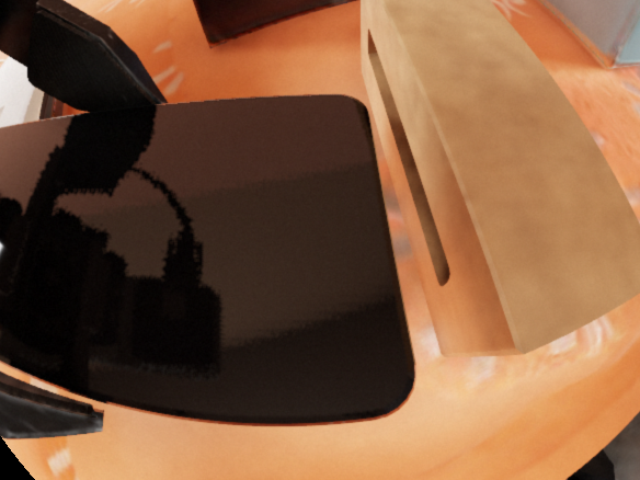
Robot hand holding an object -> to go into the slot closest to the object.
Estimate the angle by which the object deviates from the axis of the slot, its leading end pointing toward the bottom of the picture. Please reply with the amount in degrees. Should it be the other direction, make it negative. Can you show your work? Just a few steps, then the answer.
Leading end at [387, 222]
50 mm back along its center line: [151, 229]
If it were straight, that would be at [160, 258]
The difference has a component of 30.4 px toward the top of the picture
At about 4.73 px/mm, that's 30.4 / 4.73 = 6.4 mm
Its back end leans asin(6.4 / 50) = 7° that way, so its leading end points toward the bottom of the picture
Answer: 7

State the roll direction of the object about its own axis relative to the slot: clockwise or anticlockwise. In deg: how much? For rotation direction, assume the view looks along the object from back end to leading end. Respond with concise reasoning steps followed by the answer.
Across its leading end, its midline runs from [367, 111] to [419, 392]
Matched to the slot, that would run from [369, 101] to [414, 391]
So it's rolled about 6° anticlockwise
Answer: Anticlockwise, 6 deg

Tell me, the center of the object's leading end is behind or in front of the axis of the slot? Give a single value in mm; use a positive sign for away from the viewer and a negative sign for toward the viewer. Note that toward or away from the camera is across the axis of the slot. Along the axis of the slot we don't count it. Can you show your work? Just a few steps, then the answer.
Leading end at [387, 222], slot at [397, 130]
Gap along the axis ≈ 8.1 mm
Pushed straight in, it lands at [426, 213]
Its miss has a component of 13.2 px toward the viewer
Scale that way ≈ 1.01 px/mm
Offset = 13.2 / 1.01 = 13.1 mm
Answer: -13.1

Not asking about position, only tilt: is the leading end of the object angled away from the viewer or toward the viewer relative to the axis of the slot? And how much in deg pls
Away, 2 deg
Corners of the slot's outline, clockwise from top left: [368, 25], [452, 276], [440, 289], [367, 54]
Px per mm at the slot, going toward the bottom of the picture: 4.1
